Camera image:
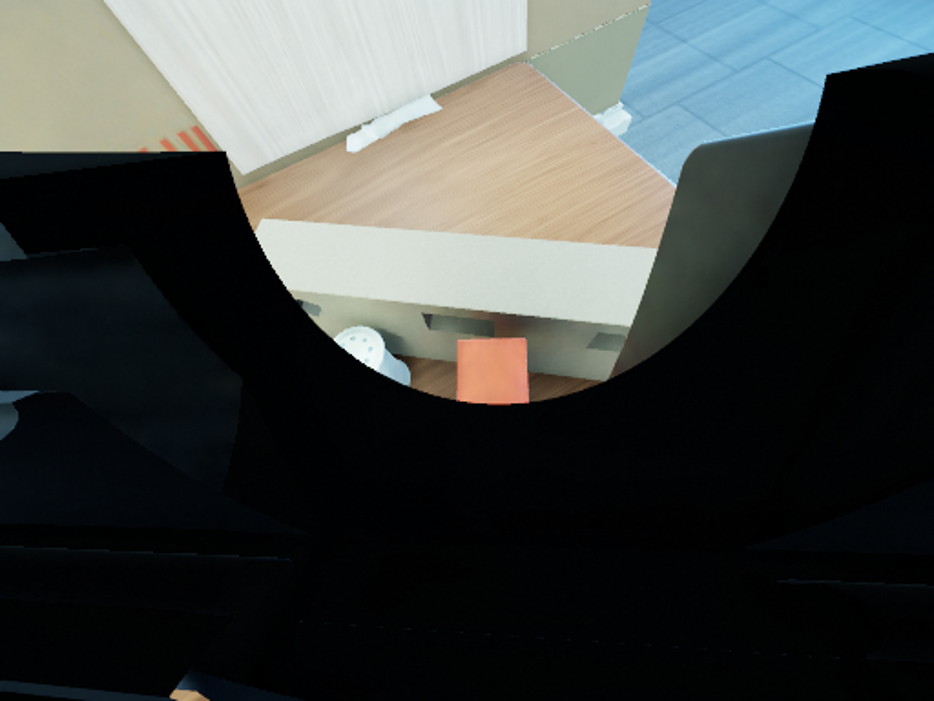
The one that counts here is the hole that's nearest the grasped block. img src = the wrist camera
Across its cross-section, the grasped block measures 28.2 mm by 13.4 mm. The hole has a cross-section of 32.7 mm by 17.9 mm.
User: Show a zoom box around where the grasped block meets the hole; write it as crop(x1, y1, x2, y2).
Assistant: crop(340, 220, 630, 510)
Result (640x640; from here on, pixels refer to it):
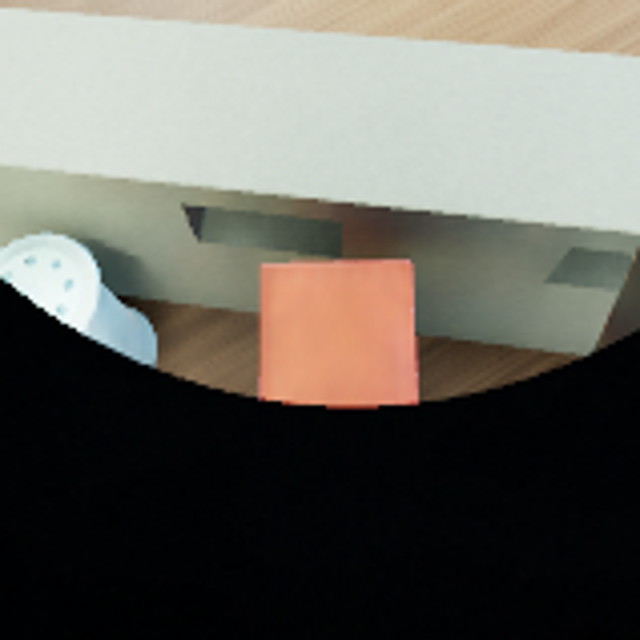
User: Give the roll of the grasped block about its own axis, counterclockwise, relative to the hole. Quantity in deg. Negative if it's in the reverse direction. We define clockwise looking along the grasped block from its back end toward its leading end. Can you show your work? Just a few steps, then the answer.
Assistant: Across its leading end, its midline runs from [263, 269] to [408, 266]
Matched to the hole, that would run from [263, 269] to [408, 266]
So it's rolled about 0°
Final answer: 0
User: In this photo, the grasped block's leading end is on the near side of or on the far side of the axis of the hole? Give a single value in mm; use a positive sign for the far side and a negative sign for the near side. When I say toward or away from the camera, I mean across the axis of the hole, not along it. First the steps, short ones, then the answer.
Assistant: Leading end at [335, 268], hole at [264, 232]
Gap along the axis ≈ 8.7 mm
Pushed straight in, it lands at [341, 228]
Its miss has a component of 16.7 px to the near side
Scale that way ≈ 2.1 px/mm
Offset = 16.7 / 2.1 = 8.0 mm
Final answer: -8.0
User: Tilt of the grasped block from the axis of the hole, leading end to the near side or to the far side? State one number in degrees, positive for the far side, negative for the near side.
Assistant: -10
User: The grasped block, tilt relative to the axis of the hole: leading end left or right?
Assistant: Left
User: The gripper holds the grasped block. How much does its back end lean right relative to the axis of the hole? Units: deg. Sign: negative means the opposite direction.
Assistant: +10
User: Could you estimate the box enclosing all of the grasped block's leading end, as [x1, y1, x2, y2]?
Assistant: [259, 259, 412, 276]
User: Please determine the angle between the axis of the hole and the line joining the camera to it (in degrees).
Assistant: 65
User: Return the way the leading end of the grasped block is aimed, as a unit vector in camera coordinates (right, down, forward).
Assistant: [-0.01, -0.99, 0.17]
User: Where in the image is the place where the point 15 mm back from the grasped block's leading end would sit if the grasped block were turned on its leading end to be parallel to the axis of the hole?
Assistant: [325, 342]
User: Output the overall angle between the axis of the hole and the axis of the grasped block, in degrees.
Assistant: 14
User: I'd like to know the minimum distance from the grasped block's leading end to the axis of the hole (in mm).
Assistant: 17.3
